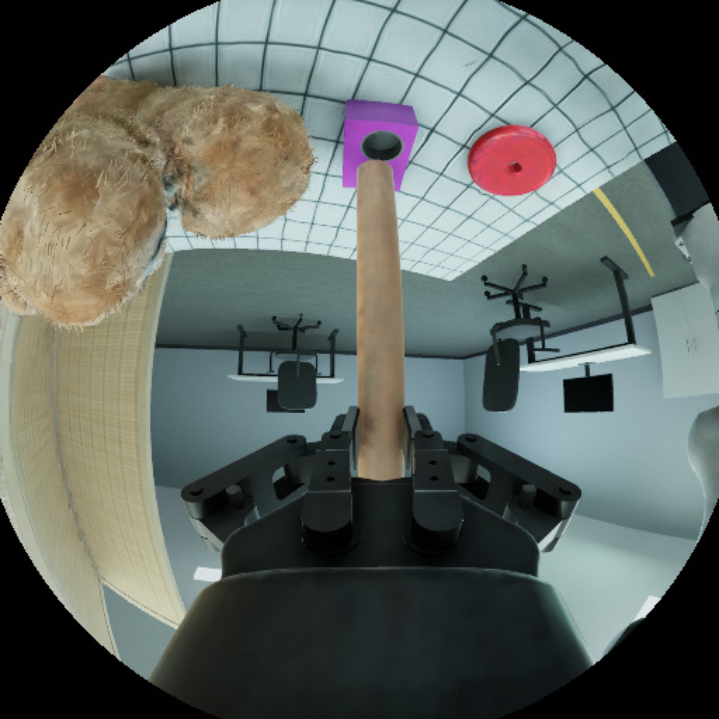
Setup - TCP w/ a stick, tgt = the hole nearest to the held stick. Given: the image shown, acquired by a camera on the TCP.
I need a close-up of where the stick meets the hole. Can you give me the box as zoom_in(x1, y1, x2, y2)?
zoom_in(270, 90, 450, 270)
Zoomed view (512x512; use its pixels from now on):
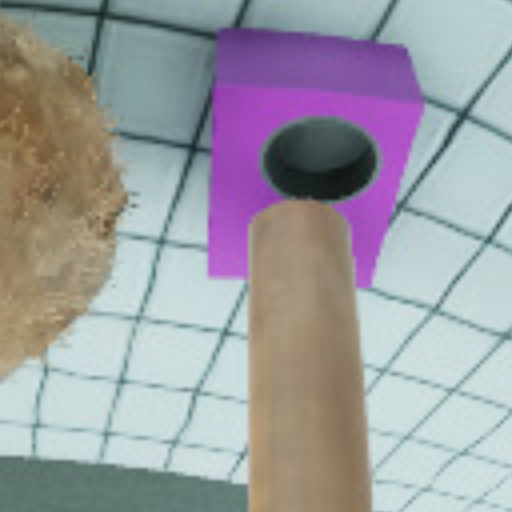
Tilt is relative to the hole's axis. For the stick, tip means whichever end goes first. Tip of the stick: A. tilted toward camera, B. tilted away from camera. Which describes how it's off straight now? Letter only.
A
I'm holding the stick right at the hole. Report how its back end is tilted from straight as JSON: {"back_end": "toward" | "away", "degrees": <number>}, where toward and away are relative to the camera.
{"back_end": "away", "degrees": 3}
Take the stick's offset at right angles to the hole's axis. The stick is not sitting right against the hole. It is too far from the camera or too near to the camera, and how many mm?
Too far from the camera, by 7.3 mm.
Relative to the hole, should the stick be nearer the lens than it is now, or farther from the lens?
Nearer
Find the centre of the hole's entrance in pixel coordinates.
(320, 162)
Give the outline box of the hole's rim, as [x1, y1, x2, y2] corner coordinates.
[264, 119, 376, 201]
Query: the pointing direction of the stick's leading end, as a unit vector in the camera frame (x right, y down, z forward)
[-0.01, -1.00, 0.08]
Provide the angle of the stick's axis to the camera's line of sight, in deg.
45 degrees
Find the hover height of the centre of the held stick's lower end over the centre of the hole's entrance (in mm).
23.6 mm
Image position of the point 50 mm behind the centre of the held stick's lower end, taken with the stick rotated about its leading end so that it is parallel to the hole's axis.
(305, 366)
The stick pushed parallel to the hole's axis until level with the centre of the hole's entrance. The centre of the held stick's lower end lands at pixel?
(296, 182)
